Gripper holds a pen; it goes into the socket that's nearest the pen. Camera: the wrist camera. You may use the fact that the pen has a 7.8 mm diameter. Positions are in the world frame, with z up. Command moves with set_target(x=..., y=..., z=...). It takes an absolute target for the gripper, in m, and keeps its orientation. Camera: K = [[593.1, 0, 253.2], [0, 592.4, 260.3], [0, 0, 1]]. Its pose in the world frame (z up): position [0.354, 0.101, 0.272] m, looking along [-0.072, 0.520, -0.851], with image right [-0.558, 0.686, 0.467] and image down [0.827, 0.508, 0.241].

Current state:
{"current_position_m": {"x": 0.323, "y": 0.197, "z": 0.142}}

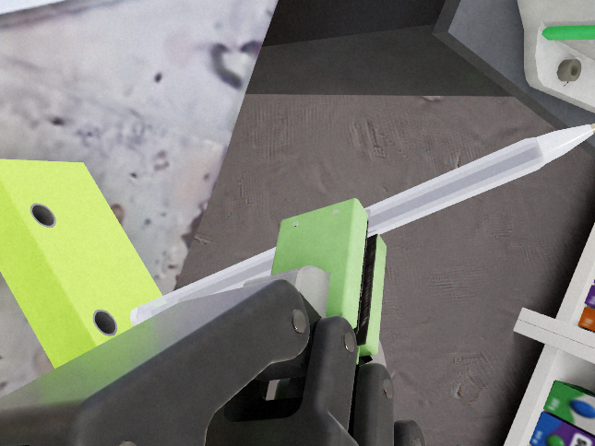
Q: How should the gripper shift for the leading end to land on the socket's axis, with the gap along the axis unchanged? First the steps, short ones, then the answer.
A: Now at {"x": 0.323, "y": 0.197, "z": 0.142}
Move by {"x": -0.004, "y": -0.003, "z": -0.005}
x: 0.323 - 0.004 = 0.319
y: 0.197 - 0.003 = 0.194
z: 0.142 - 0.005 = 0.137
=> set_target(x=0.319, y=0.194, z=0.137)
